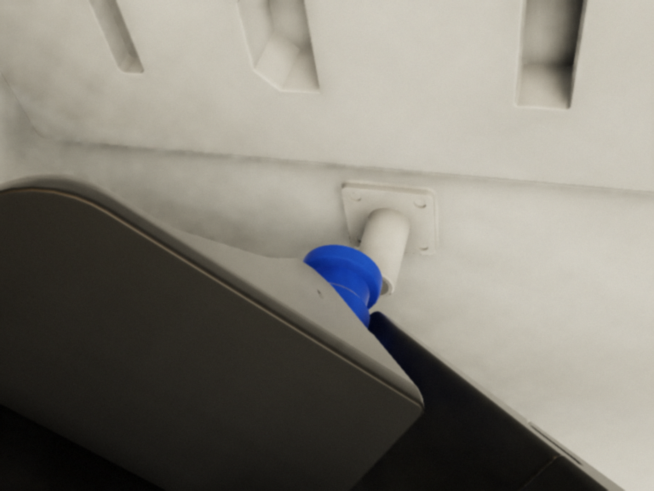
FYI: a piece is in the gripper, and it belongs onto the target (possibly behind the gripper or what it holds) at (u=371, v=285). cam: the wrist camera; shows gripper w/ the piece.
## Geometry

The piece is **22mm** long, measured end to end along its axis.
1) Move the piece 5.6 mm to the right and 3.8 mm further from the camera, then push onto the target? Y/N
No. Tilt the piece's back end 9° further from the camera, pivoting on its leading end. Then make that move, and guide it straight on.
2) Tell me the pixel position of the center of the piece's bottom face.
x=342, y=274
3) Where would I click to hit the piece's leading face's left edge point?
x=302, y=262
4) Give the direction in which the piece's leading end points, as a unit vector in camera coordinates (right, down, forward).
[0.23, -0.66, 0.71]
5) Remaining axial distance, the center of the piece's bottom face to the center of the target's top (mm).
2.1 mm
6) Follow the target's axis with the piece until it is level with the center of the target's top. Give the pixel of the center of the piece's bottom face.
x=344, y=264
